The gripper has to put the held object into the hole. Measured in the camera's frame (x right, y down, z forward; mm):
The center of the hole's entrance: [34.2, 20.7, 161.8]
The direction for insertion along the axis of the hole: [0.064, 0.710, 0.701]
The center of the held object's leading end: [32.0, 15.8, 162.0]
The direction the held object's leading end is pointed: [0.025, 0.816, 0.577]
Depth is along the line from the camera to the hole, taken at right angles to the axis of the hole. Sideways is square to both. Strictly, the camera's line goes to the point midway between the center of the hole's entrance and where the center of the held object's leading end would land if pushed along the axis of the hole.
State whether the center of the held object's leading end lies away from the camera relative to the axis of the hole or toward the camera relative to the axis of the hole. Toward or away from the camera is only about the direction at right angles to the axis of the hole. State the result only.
Away

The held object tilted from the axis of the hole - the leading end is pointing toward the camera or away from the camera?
Toward

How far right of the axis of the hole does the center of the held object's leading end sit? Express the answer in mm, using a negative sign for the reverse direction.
-3
